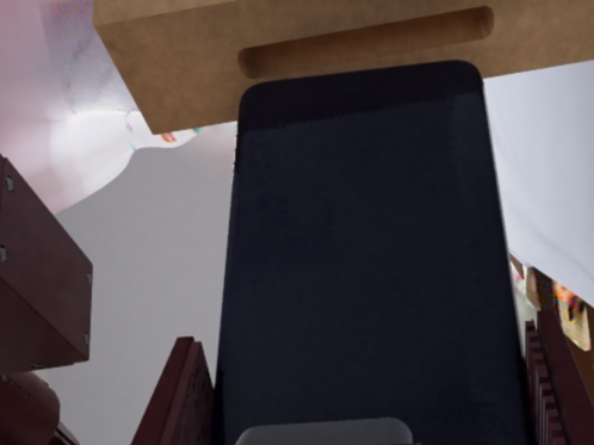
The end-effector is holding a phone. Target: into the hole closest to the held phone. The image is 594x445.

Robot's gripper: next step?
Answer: Swing the phone's tail end 5° right and 7° away from the camera, pivoting on its leading end. Shift the phone 3.6 mm right and 2.5 mm towards the camera. Then slide it straight in.

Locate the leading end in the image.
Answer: x=358, y=76

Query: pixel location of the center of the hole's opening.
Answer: x=365, y=43

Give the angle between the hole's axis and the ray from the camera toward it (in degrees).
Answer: 46°

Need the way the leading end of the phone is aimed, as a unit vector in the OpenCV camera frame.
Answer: [-0.01, -0.83, 0.56]

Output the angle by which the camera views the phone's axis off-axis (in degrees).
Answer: 42°

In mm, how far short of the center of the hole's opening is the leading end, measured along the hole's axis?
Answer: 10.4 mm

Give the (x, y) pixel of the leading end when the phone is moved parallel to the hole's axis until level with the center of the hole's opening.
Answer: x=354, y=51
